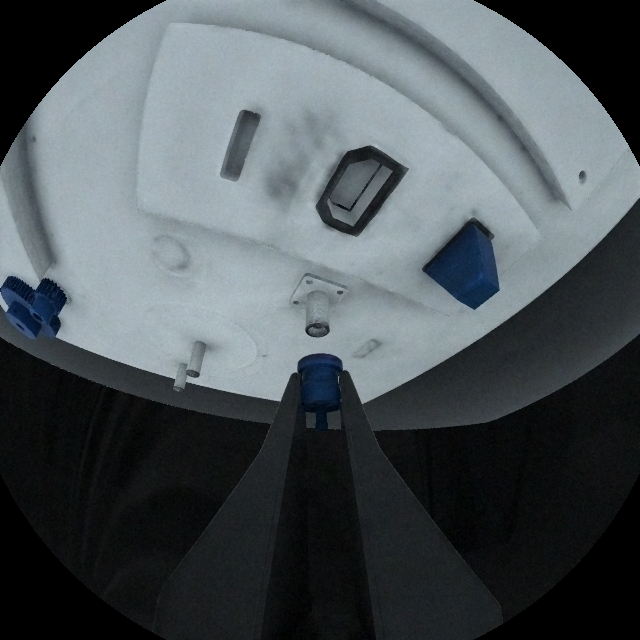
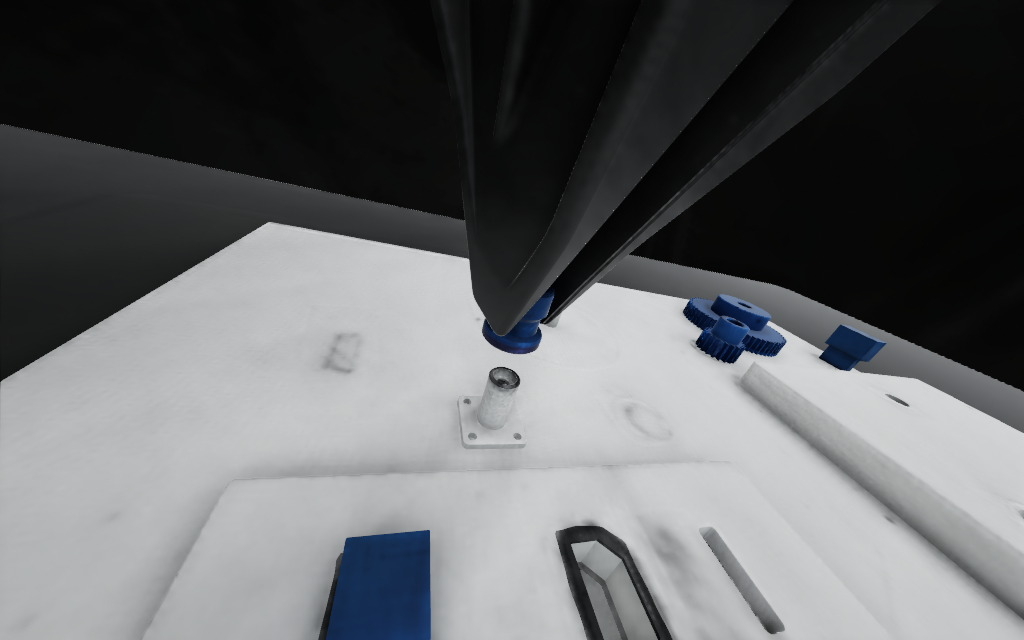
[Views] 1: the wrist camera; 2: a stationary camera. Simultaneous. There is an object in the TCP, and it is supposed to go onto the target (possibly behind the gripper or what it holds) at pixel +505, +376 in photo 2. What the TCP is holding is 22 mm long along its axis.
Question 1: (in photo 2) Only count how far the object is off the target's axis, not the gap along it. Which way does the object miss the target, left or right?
left

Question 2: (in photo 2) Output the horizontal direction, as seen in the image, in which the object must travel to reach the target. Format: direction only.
right

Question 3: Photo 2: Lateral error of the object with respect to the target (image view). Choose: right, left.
Left
